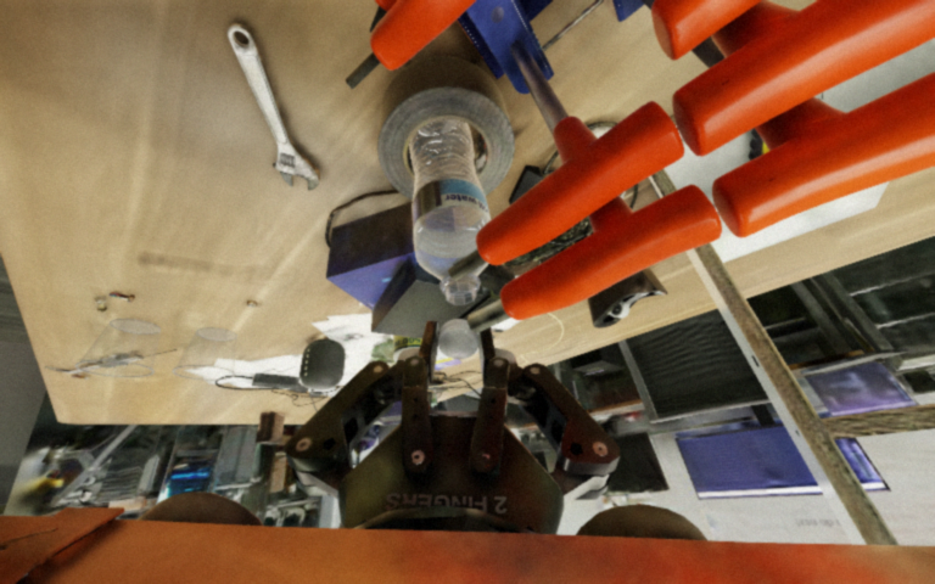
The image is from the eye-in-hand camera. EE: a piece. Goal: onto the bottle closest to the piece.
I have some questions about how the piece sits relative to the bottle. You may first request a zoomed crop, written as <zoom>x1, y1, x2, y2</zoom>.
<zoom>400, 260, 530, 390</zoom>
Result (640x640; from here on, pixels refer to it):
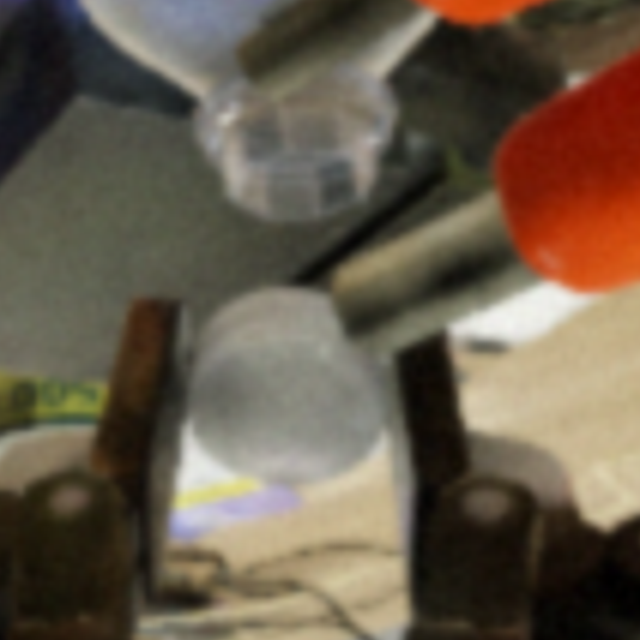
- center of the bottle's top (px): (302, 185)
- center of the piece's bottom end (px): (289, 365)
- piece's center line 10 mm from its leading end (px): (287, 416)
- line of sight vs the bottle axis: 61°
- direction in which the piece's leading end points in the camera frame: [0.00, -0.56, 0.83]
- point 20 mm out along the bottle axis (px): (316, 311)
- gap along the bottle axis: 0.027 m
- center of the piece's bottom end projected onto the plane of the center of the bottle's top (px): (271, 194)
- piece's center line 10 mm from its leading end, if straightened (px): (296, 434)

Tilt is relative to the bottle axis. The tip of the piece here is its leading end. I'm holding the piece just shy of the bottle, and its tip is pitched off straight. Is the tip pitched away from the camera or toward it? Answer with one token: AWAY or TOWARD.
AWAY
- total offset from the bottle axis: 0.005 m
